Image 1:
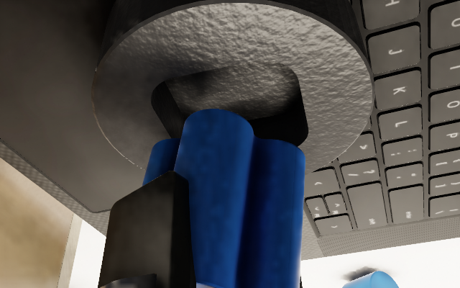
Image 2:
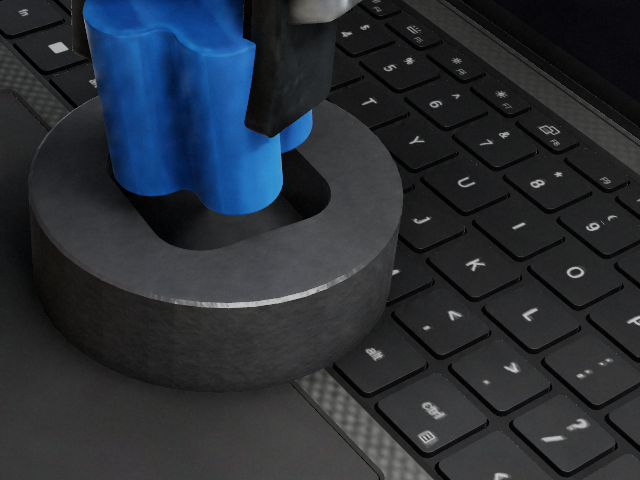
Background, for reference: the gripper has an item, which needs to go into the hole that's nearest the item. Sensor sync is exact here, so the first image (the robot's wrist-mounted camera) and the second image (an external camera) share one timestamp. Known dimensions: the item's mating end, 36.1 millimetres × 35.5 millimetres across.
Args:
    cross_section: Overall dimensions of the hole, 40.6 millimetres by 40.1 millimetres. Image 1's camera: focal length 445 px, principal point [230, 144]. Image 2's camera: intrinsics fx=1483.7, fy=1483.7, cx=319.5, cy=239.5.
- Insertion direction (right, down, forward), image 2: [-0.08, 0.76, 0.65]
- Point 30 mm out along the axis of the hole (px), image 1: [235, 212]
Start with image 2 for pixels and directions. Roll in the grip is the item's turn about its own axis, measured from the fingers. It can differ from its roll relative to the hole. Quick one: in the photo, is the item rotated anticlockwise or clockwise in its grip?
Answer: It's rotated anticlockwise in its grip.
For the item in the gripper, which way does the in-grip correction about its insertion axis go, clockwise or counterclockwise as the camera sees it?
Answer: clockwise
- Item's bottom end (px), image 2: [214, 146]
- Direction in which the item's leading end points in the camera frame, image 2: [0.03, 0.68, 0.73]
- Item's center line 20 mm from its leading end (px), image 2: [206, 71]
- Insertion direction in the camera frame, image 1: [-0.01, -0.80, 0.61]
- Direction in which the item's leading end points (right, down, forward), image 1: [0.12, -0.83, 0.54]
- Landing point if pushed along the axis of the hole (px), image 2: [212, 187]
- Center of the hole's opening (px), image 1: [233, 119]
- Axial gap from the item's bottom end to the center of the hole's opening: 11 mm
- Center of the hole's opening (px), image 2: [218, 177]
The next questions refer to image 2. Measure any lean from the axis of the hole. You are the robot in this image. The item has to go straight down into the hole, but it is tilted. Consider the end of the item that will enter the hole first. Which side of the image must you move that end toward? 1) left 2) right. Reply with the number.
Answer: 1
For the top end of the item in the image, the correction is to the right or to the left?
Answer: right
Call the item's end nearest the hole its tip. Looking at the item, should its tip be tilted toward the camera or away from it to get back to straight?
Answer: toward
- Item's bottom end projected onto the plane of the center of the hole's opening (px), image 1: [226, 125]
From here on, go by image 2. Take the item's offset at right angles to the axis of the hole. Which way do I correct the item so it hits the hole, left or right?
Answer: right
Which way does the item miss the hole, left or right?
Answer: left
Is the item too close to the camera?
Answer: Yes.
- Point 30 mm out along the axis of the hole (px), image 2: [223, 59]
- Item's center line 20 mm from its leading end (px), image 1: [216, 223]
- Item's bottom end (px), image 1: [226, 156]
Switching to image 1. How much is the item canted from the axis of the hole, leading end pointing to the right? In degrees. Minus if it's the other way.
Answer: 8
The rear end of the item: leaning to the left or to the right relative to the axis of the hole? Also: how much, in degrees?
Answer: 8 degrees left
